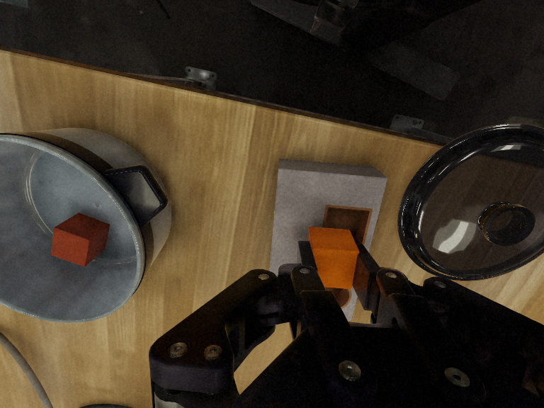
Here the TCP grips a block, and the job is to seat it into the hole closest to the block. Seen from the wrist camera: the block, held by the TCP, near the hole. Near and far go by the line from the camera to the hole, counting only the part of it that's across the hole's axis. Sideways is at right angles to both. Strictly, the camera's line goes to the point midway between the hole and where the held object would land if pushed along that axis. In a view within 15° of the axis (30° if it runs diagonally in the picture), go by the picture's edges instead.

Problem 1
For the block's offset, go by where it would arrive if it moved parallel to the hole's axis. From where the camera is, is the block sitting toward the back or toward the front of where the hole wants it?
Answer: back

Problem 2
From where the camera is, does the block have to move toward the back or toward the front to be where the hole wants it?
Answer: front

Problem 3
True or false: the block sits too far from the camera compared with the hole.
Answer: True

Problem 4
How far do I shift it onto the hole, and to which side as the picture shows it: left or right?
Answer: 15.3 mm to the right

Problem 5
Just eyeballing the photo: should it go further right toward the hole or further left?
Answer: It should go further right.
